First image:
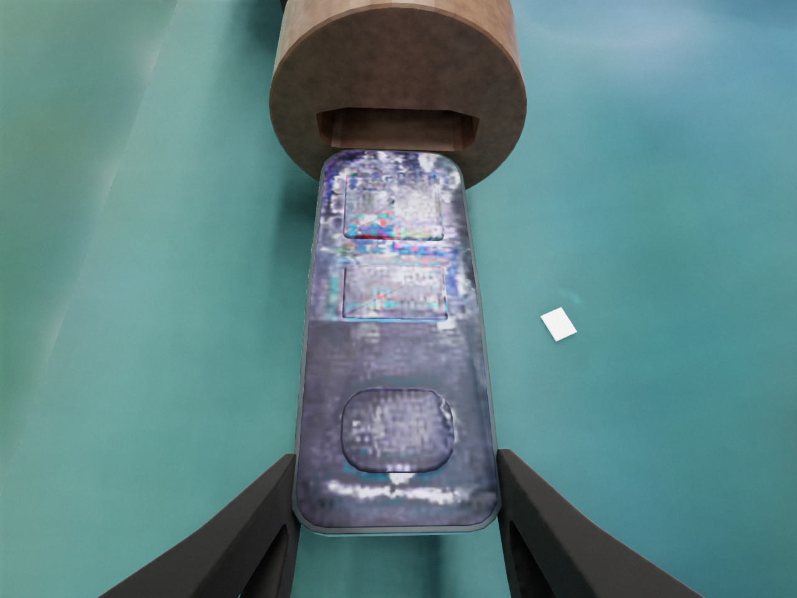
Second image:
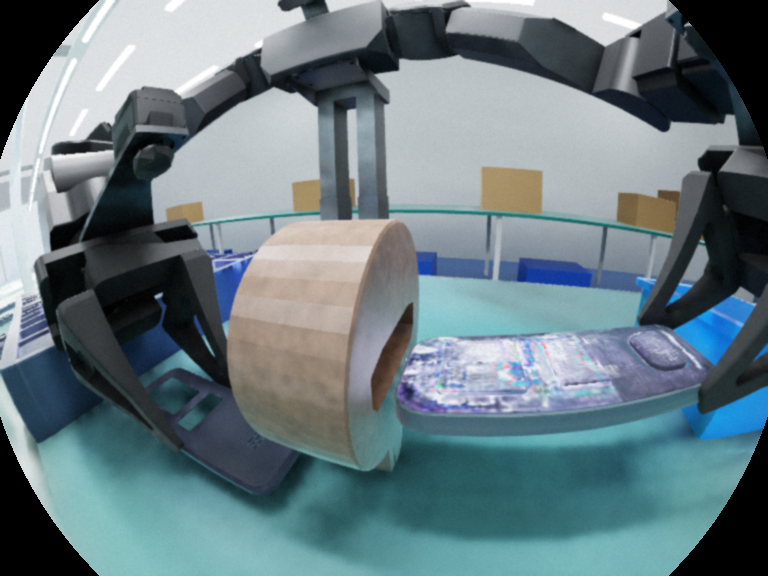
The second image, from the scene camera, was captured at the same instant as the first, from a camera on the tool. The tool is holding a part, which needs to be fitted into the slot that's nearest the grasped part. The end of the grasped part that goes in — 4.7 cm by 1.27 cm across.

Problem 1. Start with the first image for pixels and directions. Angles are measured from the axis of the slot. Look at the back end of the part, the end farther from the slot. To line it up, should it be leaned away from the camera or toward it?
Away

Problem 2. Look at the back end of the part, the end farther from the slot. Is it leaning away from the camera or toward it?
Toward it

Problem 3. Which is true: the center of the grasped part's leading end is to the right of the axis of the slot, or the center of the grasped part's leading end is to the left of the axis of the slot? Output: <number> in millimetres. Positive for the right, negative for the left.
-1.9

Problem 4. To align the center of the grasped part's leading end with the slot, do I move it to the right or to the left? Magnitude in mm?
1.9 mm right

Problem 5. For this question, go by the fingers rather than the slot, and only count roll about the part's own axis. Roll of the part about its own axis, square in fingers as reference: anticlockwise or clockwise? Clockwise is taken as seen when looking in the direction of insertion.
Clockwise

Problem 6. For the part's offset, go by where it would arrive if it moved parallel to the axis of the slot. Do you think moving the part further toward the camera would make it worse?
No

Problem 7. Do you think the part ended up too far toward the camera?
No

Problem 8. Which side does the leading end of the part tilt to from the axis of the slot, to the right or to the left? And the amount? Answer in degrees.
1° left

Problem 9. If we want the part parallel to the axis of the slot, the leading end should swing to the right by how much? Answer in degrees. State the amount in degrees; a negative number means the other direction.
1

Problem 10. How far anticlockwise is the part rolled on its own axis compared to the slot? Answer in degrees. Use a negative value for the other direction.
-2

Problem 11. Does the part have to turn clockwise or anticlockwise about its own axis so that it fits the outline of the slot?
Anticlockwise
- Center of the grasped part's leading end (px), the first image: [391, 159]
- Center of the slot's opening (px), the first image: [397, 130]
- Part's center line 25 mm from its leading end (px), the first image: [392, 214]
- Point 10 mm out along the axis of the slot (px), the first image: [397, 153]
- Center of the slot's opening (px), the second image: [397, 347]
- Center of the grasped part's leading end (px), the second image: [404, 377]
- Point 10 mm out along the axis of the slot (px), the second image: [427, 350]
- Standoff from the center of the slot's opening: 2.7 mm
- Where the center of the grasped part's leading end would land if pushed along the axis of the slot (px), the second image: [396, 376]
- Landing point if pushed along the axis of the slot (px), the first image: [391, 153]
